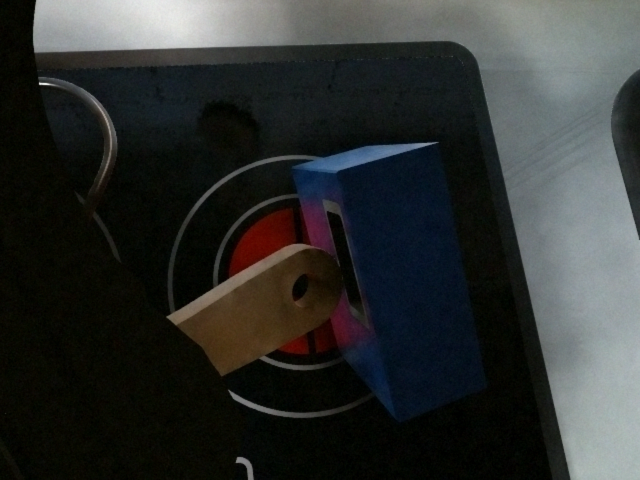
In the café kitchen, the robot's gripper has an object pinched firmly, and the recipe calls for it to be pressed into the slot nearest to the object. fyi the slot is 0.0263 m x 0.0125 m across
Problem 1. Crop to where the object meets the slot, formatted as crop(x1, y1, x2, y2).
crop(160, 110, 420, 370)
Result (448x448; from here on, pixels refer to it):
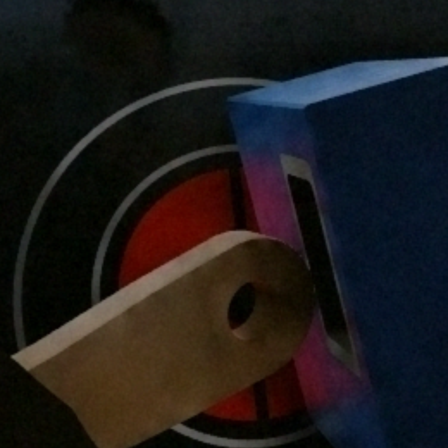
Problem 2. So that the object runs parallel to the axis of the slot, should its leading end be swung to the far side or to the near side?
Near side
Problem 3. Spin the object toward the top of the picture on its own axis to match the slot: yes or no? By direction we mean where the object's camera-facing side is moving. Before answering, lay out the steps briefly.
Across its leading end, its midline runs from (290, 241) to (309, 306)
Matched to the slot, that would run from (288, 240) to (311, 306)
So it's rolled about 6° toward the bottom of the picture
Final answer: Yes
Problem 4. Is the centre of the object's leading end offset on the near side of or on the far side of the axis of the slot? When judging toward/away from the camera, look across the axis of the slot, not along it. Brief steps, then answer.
Leading end at (300, 274), slot at (319, 263)
Gap along the axis ≈ 2.7 mm
Pushed straight in, it lands at (316, 268)
Its miss has a component of 4.2 px to the far side
Scale that way ≈ 1.63 px/mm
Offset = 4.2 / 1.63 = 2.6 mm
Final answer: Far side
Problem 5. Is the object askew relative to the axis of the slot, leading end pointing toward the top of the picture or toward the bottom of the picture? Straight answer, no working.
Up
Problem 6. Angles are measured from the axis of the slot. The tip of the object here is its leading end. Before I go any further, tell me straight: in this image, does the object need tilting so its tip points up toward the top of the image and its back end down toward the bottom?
No
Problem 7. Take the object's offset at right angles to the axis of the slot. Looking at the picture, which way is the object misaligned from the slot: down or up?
Down
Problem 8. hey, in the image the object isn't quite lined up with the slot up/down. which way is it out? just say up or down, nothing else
down
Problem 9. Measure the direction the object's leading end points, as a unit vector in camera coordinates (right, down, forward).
[0.78, -0.40, 0.48]
